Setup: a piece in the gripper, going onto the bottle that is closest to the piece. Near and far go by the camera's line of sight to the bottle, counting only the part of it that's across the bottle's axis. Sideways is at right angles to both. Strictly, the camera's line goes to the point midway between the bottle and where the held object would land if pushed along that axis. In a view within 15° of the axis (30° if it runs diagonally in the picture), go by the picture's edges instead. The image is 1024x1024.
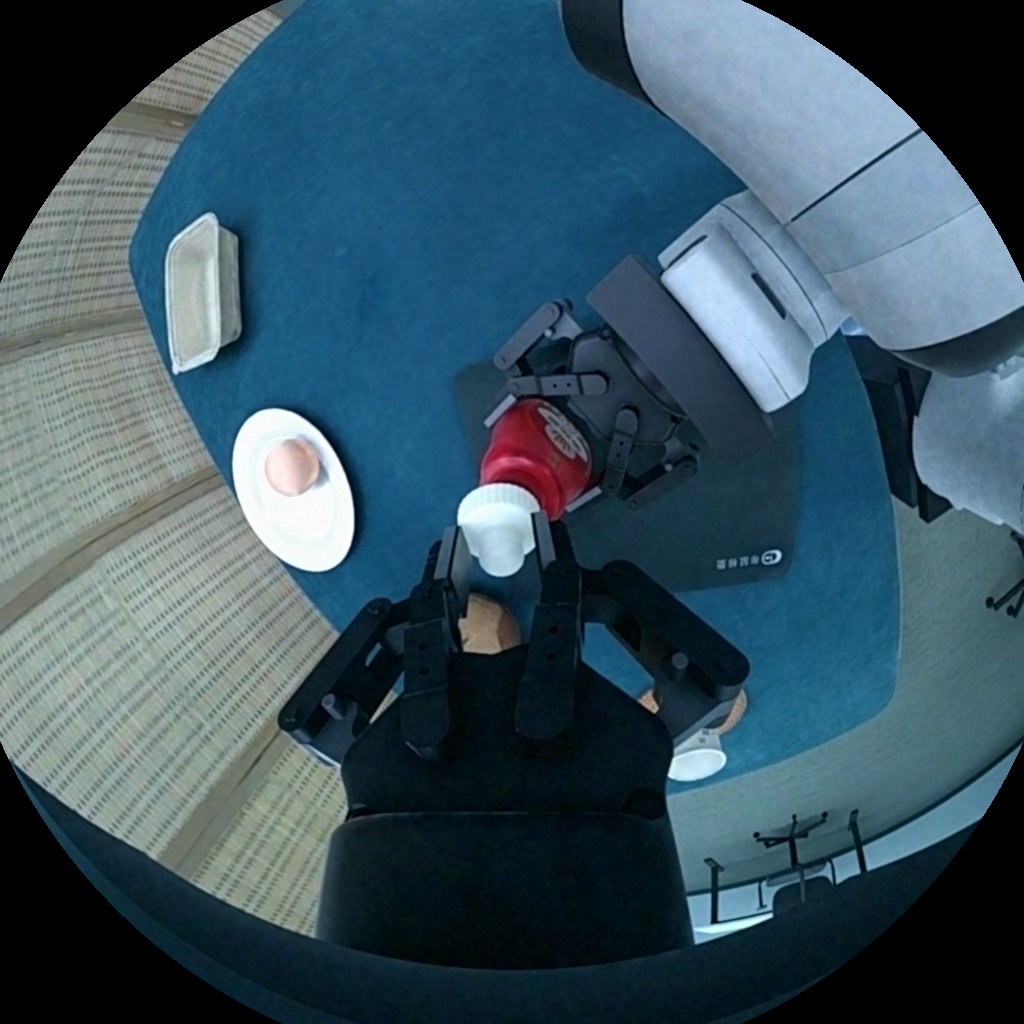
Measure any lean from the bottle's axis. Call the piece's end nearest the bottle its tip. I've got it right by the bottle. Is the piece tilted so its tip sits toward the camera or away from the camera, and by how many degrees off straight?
Tip toward the camera, 9°
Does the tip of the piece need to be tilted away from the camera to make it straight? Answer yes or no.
yes
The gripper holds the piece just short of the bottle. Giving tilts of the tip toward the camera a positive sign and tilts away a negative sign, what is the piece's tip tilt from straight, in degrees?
+9°
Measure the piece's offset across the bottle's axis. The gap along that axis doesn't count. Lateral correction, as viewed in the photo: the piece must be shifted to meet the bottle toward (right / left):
Right
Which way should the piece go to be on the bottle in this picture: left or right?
right
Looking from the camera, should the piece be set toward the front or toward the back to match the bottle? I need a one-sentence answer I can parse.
It should be set toward the front.
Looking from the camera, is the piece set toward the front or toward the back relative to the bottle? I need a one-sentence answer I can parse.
It is set toward the back.
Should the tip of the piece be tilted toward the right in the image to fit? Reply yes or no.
yes
